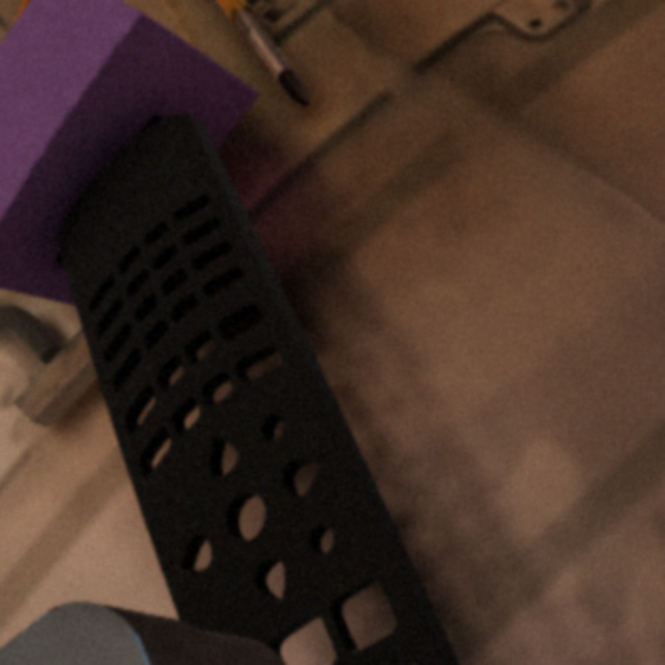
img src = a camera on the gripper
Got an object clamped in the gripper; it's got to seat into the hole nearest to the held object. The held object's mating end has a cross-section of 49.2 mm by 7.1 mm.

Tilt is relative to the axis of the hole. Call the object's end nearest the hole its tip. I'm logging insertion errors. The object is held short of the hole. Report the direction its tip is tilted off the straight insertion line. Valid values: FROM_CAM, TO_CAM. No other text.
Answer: FROM_CAM
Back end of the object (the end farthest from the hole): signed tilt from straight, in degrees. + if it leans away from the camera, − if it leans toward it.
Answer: -8.1°
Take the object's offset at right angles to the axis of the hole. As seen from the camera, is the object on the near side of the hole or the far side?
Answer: near
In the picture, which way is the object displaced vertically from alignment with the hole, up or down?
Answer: Up
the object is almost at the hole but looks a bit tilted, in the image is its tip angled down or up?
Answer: its tip is angled up.
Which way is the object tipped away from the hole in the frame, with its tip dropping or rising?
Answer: rising
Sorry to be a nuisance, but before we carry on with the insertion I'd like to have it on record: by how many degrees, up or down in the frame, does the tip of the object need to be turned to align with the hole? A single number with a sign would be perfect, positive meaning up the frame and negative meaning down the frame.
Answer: -18.3°
